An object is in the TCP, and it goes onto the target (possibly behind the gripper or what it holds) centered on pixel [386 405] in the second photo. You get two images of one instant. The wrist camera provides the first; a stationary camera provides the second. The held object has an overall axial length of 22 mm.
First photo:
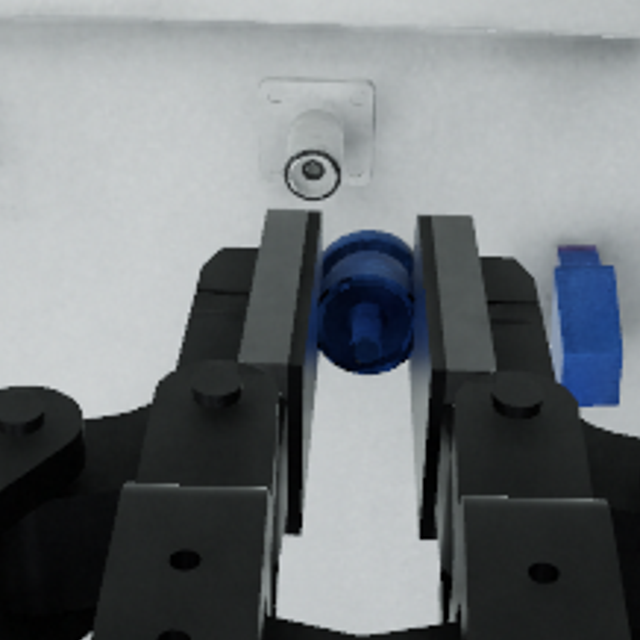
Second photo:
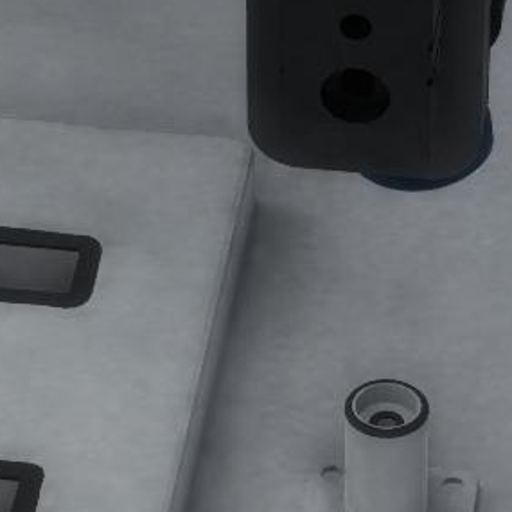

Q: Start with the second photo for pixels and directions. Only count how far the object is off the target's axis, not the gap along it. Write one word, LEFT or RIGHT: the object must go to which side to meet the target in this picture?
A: LEFT
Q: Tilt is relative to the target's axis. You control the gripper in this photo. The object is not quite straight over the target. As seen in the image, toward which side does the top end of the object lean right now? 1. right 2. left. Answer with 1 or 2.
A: 2
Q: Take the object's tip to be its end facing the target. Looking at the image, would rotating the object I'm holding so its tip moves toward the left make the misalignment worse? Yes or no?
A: No
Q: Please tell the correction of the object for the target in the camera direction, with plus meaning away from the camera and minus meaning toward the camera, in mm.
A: -8 mm
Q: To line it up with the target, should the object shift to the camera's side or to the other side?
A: the camera's side
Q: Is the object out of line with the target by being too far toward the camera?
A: No
